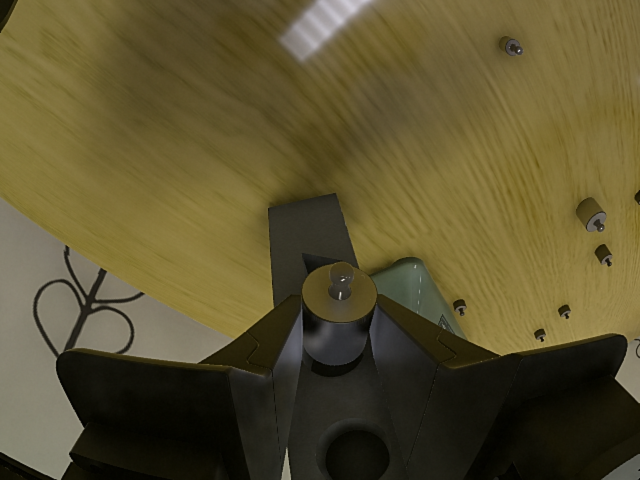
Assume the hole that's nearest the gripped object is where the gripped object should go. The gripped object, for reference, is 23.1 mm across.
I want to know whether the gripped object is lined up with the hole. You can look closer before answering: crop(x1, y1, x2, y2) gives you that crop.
crop(230, 220, 420, 410)
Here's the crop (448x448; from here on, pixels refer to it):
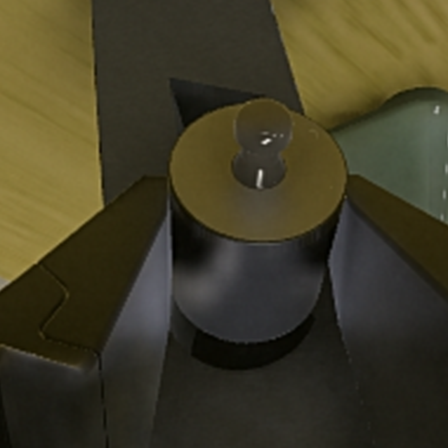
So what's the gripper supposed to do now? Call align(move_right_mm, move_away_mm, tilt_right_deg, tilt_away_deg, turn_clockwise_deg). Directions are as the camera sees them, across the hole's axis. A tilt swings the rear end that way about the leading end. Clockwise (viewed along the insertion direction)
align(-1.5, 0.3, -11, -1, 0)
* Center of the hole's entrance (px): (241, 299)
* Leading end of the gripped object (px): (245, 276)
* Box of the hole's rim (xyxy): [166, 233, 319, 370]
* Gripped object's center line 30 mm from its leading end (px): (260, 151)
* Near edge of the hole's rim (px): (261, 367)
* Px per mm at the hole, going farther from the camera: 5.4
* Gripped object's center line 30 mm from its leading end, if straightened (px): (214, 164)
